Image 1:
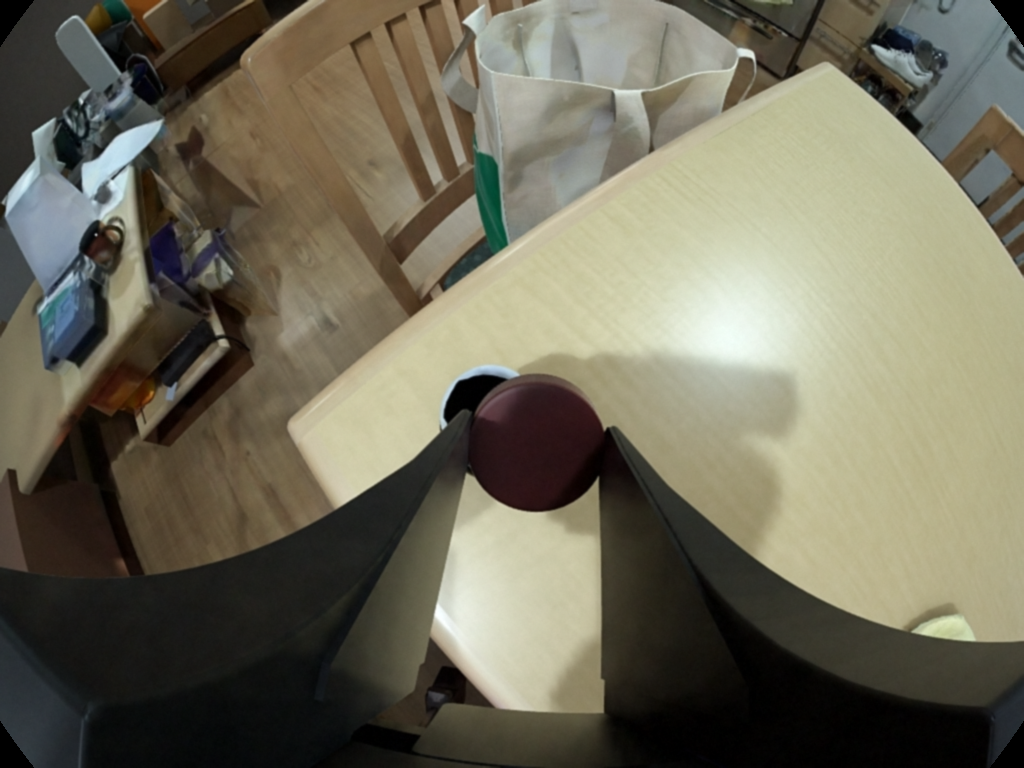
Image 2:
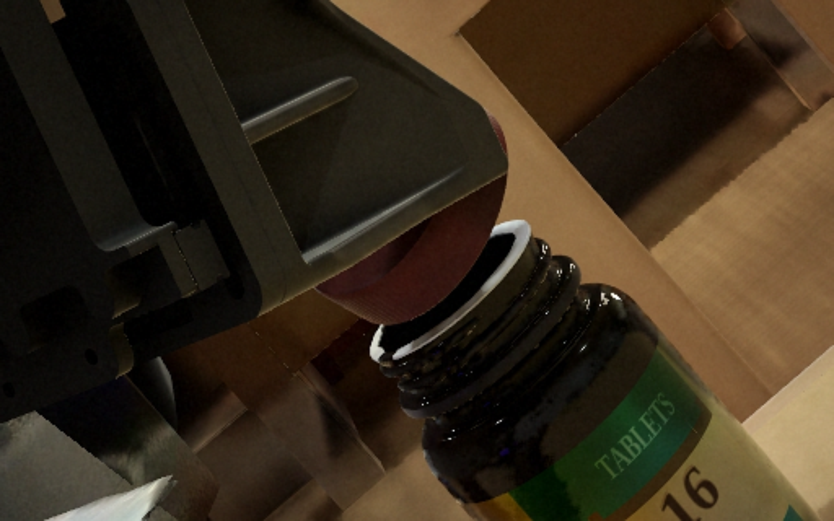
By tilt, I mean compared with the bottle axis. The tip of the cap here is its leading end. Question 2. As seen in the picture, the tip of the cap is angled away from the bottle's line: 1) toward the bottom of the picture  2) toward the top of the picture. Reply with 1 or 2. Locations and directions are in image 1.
2

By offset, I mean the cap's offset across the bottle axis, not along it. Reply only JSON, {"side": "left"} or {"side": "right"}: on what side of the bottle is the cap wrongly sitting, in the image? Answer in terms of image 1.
{"side": "right"}

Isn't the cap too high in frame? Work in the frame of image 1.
No

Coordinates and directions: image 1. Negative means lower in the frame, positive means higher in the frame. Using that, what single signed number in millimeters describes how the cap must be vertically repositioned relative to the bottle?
+11.6 mm

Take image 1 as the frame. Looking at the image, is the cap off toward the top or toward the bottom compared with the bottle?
It's off toward the bottom of the image.
